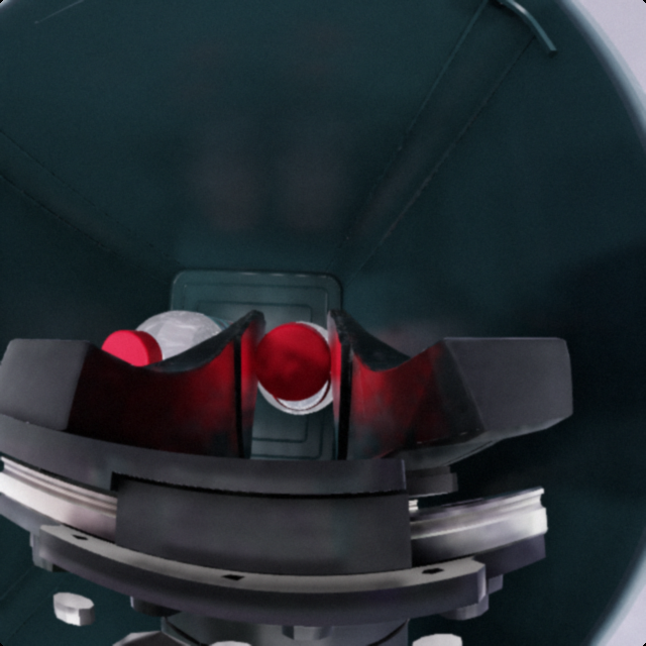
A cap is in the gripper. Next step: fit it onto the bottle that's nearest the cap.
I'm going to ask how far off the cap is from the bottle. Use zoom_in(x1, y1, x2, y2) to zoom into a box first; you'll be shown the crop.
zoom_in(230, 260, 410, 440)
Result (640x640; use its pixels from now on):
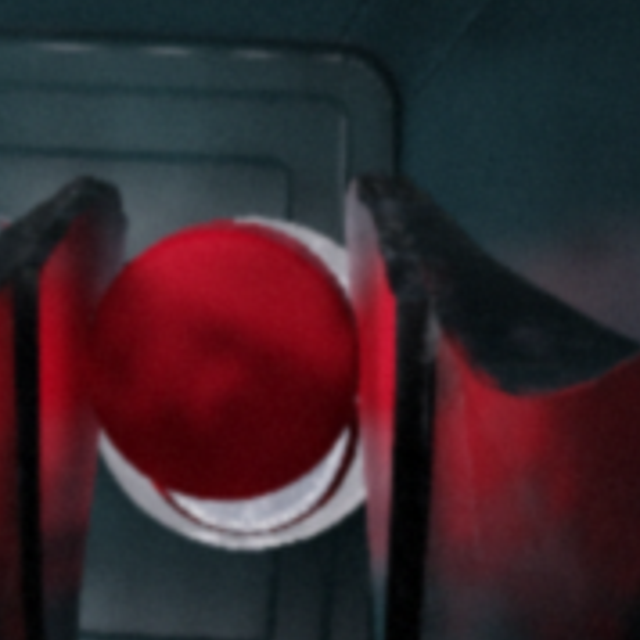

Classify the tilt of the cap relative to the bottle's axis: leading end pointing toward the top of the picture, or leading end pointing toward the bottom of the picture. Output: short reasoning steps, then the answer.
Leading end at (230, 350)
10 mm back along its center line: (222, 365)
If it were straight, that would be at (228, 355)
The difference has a component of 9.8 px toward the bottom of the picture
At about 8.85 px/mm, that's 9.8 / 8.85 = 1.1 mm
Its tail end leans asin(1.1 / 10) = 6° that way, so its leading end points toward the top of the picture
So: up

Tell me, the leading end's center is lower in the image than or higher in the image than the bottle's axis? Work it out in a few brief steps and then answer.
Leading end at (230, 350), bottle at (246, 438)
Gap along the axis ≈ 5.5 mm
Pushed straight on, it lands at (230, 347)
Its miss has a component of 91.2 px toward the top of the picture
Scale that way ≈ 7.84 px/mm
Offset = 91.2 / 7.84 = 11.6 mm
So: higher

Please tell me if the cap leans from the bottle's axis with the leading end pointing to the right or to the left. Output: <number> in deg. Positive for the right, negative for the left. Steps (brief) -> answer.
Leading end at (230, 350)
10 mm back along its center line: (222, 365)
If it were straight, that would be at (228, 355)
The difference has a component of 5.9 px to the left
At about 8.88 px/mm, that's 5.9 / 8.88 = 0.7 mm
Its tail end leans asin(0.7 / 10) = 4° that way, so its leading end points to the right
So: 4
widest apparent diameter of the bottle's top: 195 px
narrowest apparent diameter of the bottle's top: 190 px
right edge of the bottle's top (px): (344, 438)
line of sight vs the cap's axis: 11 degrees
